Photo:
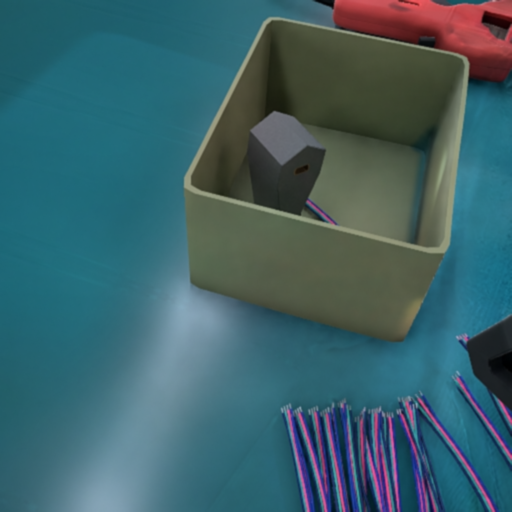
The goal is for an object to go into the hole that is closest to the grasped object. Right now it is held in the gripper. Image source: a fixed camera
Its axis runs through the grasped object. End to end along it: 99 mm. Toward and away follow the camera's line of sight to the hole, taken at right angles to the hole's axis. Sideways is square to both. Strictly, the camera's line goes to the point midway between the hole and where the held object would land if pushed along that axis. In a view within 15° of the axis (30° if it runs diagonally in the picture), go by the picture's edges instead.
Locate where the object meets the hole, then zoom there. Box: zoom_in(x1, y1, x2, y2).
zoom_in(232, 80, 512, 360)
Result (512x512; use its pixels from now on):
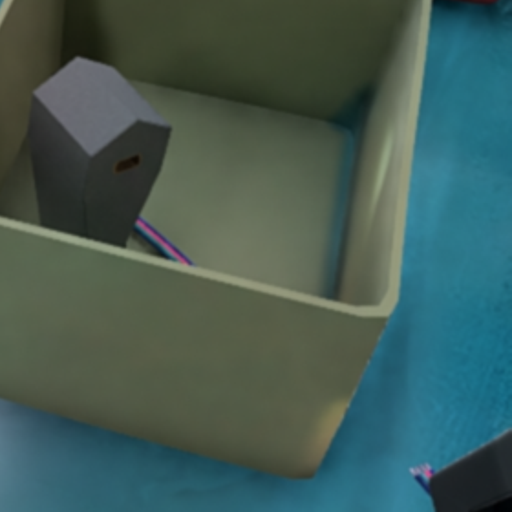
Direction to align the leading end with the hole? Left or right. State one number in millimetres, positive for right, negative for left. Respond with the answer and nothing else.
-1.7
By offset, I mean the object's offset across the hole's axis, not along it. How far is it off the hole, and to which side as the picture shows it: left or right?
1.7 mm to the right
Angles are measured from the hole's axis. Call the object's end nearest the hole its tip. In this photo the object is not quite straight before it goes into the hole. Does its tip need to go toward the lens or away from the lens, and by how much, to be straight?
Toward the lens, 15.6°
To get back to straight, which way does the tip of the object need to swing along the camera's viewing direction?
Toward the camera
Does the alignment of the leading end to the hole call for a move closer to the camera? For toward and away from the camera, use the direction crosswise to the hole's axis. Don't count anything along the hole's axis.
no
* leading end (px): (417, 466)
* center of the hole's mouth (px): (127, 164)
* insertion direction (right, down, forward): [-0.53, -0.69, 0.49]
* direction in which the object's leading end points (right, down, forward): [-0.37, -0.62, 0.70]
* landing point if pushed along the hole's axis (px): (129, 156)
